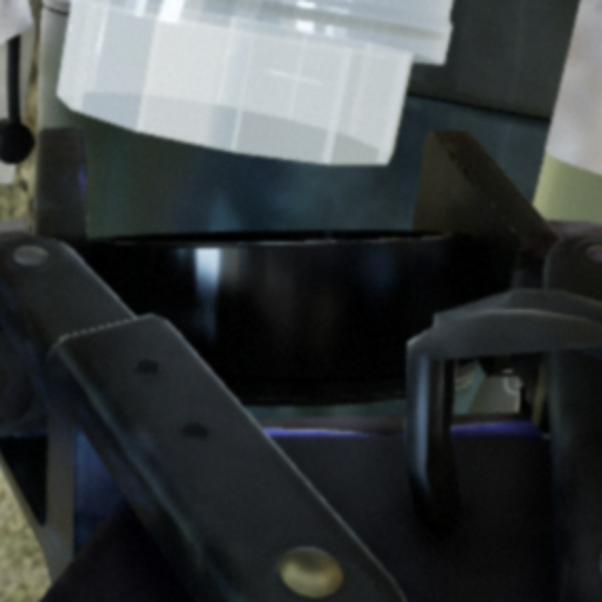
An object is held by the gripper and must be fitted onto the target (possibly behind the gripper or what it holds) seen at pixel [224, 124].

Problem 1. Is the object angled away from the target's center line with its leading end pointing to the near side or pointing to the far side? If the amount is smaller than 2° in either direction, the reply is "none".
Far side
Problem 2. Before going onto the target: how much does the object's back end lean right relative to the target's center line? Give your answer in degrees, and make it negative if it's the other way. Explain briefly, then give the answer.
Leading end at (271, 235)
10 mm back along its center line: (273, 305)
If it were straight, that would be at (258, 301)
The difference has a component of 14.7 px right
At about 6.96 px/mm, that's 14.7 / 6.96 = 2.1 mm
Its back end leans asin(2.1 / 10) = 12° that way, so its leading end points left
Final answer: 12
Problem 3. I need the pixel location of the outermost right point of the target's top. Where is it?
(395, 156)
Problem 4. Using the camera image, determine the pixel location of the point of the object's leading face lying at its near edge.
(267, 243)
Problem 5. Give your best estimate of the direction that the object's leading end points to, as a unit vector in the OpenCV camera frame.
[-0.02, -1.00, 0.07]
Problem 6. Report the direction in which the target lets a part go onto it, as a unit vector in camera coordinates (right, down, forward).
[0.17, -0.97, -0.15]
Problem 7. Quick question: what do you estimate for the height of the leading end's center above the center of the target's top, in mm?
14.7 mm
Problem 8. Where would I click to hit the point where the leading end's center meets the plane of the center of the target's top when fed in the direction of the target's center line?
(290, 136)
